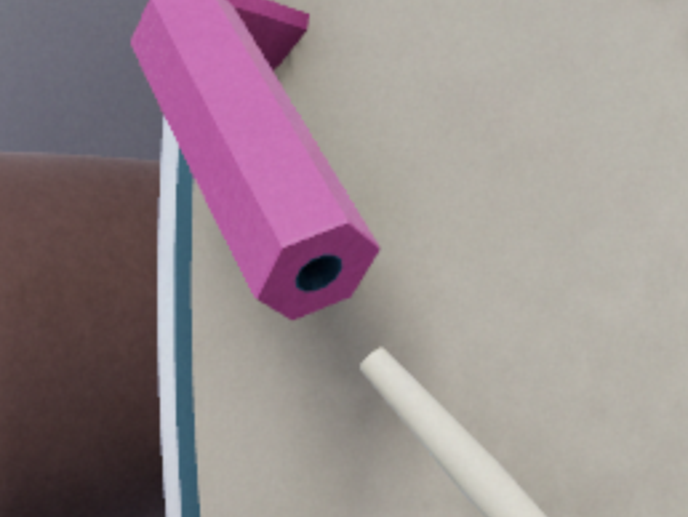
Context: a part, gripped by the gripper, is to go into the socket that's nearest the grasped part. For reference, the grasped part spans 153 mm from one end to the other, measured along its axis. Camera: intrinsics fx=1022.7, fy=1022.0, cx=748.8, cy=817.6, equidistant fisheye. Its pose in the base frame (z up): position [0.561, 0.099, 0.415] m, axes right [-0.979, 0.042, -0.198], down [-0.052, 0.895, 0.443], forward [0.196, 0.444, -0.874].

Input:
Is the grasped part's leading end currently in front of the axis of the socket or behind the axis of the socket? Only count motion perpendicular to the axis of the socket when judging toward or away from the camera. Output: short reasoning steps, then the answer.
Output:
Leading end at (368, 355), socket at (318, 273)
Gap along the axis ≈ 17.6 mm
Pushed straight in, it lands at (308, 248)
Its miss has a component of 26.7 px toward the viewer
Scale that way ≈ 5.24 px/mm
Offset = 26.7 / 5.24 = 5.1 mm
Answer: In front
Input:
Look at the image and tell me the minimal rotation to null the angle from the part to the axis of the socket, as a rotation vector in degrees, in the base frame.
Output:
[21, 15, 1]
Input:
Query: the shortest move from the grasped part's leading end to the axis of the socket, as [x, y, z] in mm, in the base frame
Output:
[1.6, 2.6, -4.1]
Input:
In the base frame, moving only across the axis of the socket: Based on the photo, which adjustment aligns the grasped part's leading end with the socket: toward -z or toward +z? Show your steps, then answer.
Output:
Move to the right ≈ -0.3 mm, along [-0.78, -0.40, -0.48]
Move away from the viewer ≈ 5.1 mm, along [0.26, 0.48, -0.83]
z: -0.3 × -0.48 + 5.1 × -0.83 = -4.1 mm
Answer: -z
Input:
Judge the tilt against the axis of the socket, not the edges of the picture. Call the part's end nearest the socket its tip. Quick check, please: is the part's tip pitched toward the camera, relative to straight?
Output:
Yes
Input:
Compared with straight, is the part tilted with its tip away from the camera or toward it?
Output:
It's tilted with its tip toward the camera.
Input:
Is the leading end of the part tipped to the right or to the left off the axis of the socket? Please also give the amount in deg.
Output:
12° left
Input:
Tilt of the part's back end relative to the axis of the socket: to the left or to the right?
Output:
Right
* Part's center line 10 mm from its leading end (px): (429, 422)
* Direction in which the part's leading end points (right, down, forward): [-0.62, -0.68, -0.40]
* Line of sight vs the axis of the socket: 51°
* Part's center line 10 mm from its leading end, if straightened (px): (408, 424)
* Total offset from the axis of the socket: 5.1 mm
